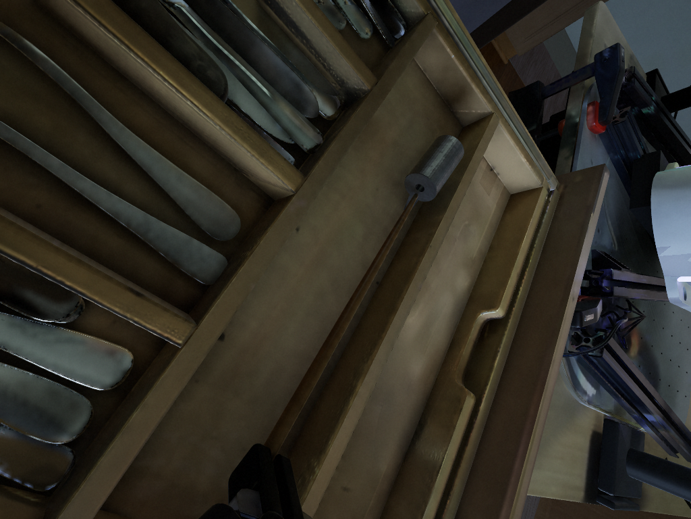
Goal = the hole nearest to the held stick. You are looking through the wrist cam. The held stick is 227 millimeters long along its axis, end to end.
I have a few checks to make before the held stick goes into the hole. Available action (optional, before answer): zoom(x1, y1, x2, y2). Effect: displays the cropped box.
zoom(340, 140, 440, 240)
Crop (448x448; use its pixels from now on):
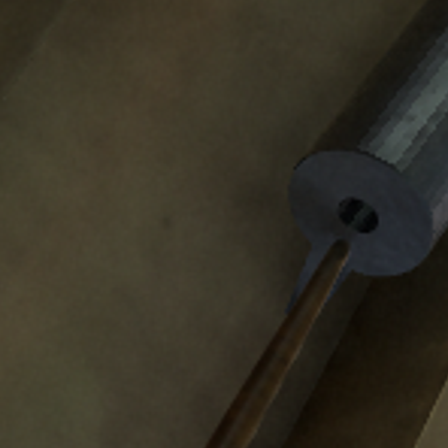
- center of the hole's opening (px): [357, 215]
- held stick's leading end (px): [343, 243]
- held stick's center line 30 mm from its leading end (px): [268, 375]
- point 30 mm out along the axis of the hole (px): [266, 339]
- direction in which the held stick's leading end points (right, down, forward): [0.48, -0.77, 0.42]
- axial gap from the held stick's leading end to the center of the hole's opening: 3.3 mm
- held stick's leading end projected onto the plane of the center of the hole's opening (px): [352, 231]
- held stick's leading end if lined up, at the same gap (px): [348, 228]

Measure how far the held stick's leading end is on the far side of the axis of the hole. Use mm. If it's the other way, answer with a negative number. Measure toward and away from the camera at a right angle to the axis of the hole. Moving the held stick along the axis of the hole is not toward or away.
3.7

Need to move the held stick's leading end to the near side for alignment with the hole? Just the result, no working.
yes

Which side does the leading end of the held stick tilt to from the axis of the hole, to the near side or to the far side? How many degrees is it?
far side, 1.5°

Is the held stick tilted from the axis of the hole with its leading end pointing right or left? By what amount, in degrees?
left, 5.1°

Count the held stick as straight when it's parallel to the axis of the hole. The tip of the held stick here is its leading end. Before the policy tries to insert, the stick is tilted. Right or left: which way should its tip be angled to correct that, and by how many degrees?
Right, 5.1 degrees
